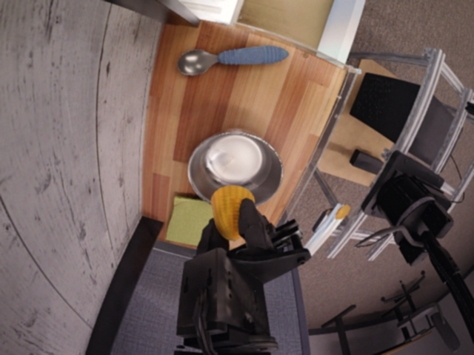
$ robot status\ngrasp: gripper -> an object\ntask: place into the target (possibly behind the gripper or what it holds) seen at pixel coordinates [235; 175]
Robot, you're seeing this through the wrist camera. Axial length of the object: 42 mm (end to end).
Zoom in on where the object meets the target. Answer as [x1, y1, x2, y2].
[150, 80, 350, 280]
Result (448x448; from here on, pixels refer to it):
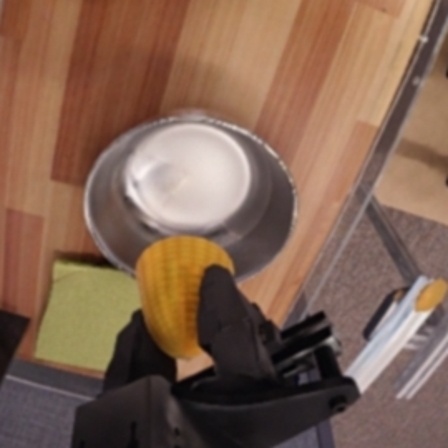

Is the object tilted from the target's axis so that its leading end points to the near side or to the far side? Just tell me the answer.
Near side

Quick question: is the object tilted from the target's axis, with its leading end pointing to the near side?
Yes

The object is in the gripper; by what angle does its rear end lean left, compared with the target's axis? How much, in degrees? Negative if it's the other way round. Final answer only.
-1

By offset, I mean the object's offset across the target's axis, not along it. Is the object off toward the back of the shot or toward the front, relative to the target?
Toward the front

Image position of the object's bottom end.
(184, 275)

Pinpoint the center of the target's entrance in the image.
(190, 214)

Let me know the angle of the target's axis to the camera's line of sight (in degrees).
31°

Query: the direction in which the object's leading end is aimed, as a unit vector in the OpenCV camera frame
[-0.02, -0.57, 0.82]

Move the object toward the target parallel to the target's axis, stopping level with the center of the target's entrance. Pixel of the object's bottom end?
(187, 194)

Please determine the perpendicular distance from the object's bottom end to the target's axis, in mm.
12.6 mm
